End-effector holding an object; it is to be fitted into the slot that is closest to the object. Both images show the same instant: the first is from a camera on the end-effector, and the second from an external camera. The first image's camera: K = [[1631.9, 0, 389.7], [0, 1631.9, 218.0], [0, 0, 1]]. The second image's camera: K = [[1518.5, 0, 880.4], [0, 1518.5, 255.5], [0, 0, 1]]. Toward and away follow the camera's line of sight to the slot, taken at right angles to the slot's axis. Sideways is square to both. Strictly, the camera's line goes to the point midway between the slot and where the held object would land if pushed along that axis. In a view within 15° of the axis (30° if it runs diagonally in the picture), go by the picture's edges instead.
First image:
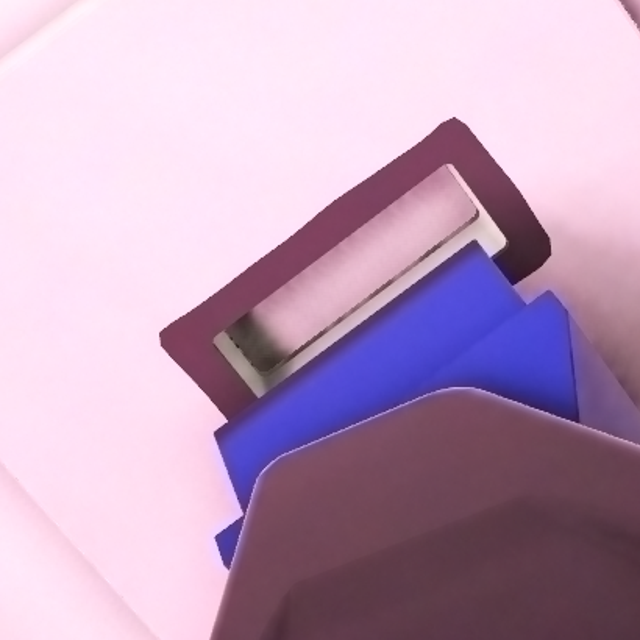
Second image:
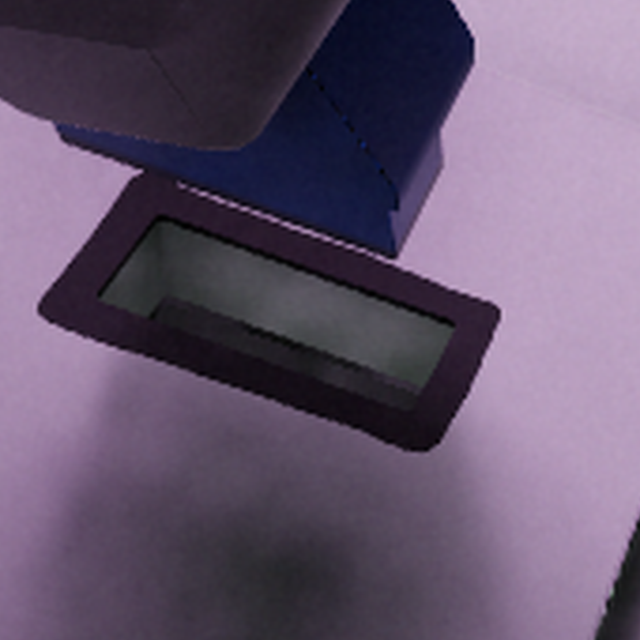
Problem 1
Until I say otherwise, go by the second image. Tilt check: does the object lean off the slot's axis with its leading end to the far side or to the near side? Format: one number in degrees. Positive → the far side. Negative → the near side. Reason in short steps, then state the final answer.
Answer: Leading end at (257, 153)
10 mm back along its center line: (227, 56)
If it were straight, that would be at (256, 21)
The difference has a component of 32.0 px to the near side
At about 14.88 px/mm, that's 32.0 / 14.88 = 2.2 mm
Its back end leans asin(2.2 / 10) = 13° that way, so its leading end points to the far side
Final answer: 13

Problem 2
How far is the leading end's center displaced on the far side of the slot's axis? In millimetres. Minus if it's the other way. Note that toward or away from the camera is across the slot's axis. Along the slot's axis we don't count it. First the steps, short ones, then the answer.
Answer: The second image: leading end at (257, 153), slot at (282, 310)
The first image: leading end at (372, 371), slot at (362, 292)
Let g be the gap along the axis, d the offset away from the second image's camera, and s the offset to the right in the second image
s ≈ -1.4 mm
In the second image it looks 8.4 mm out along the axis: 0.57 g + 0.82 d + 0.01 s = 8.4
In the first image it looks 4.2 mm out along the axis: 0.31 g - 0.79 d - 0.53 s = 4.2
Solving: g = 13.5 mm, d = 0.9 mm
Final answer: 0.9

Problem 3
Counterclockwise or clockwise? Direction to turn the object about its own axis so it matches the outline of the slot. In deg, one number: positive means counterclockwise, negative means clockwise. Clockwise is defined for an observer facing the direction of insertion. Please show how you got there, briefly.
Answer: Across its leading end, its midline runs from (91, 93) to (421, 213)
Matched to the slot, that would run from (91, 93) to (420, 213)
So it's rolled about 0°
Final answer: 0

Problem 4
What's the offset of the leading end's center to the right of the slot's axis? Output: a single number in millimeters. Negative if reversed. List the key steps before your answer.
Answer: Leading end at (257, 153), slot at (282, 310)
Gap along the axis ≈ 13.4 mm
Pushed straight in, it lands at (258, 298)
Its miss has a component of 24.3 px left
Scale that way ≈ 17.85 px/mm
Offset = 24.3 / 17.85 = 1.4 mm
Final answer: -1.4

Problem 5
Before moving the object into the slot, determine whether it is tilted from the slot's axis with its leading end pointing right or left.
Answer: Right

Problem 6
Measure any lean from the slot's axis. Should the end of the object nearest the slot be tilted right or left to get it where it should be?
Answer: left
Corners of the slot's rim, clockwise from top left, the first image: (207, 340), (449, 158), (513, 245), (276, 424)
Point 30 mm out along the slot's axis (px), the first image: (459, 466)
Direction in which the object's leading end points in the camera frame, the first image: [-0.29, -0.43, 0.86]
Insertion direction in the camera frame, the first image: [-0.17, -0.23, 0.96]
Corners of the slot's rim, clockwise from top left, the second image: (157, 210), (460, 321), (411, 414), (90, 299)
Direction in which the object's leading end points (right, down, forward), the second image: [-0.22, 0.41, 0.89]
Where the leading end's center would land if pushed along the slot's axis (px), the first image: (339, 305)
